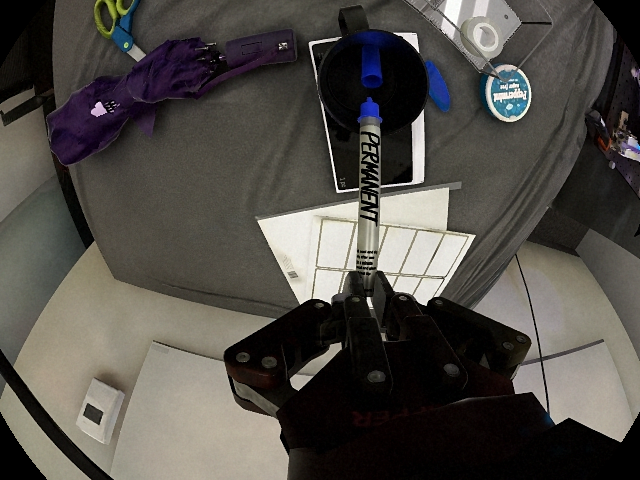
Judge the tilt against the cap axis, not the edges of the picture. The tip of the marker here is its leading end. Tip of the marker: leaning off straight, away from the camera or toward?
Toward

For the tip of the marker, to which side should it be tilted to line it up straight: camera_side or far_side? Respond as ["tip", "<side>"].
["tip", "far_side"]

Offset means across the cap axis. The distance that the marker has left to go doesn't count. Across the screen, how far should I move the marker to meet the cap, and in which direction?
2.4 mm to the right

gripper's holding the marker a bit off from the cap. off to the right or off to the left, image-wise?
to the left

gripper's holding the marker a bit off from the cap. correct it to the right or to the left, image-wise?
to the right

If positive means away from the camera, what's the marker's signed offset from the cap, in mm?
-10.1 mm
